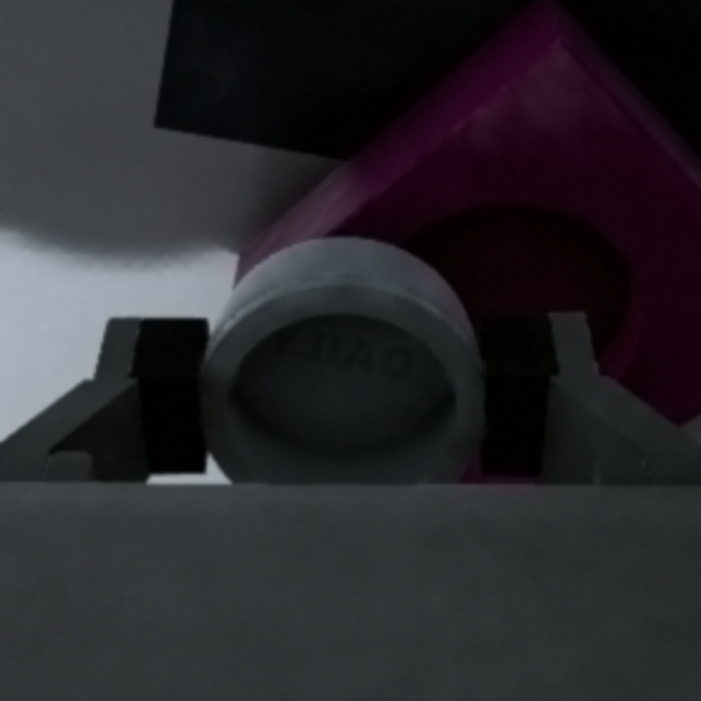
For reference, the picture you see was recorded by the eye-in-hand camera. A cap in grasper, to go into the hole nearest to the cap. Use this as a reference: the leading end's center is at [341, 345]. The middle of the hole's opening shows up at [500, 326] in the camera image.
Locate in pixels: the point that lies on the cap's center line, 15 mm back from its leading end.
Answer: [340, 399]

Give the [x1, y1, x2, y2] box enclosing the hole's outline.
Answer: [364, 203, 640, 437]

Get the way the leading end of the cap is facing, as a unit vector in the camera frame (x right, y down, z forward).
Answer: [0.12, -0.53, 0.84]

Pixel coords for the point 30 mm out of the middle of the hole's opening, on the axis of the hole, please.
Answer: [513, 433]

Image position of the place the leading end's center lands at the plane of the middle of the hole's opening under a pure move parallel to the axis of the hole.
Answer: [344, 297]

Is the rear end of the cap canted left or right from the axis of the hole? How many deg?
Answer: Right, 1 deg

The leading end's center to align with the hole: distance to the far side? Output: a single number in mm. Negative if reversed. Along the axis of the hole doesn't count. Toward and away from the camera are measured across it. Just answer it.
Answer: 6.3

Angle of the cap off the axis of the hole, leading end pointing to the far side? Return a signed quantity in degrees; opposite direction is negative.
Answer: 1

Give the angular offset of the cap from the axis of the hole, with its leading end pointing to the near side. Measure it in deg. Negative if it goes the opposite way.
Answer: -1
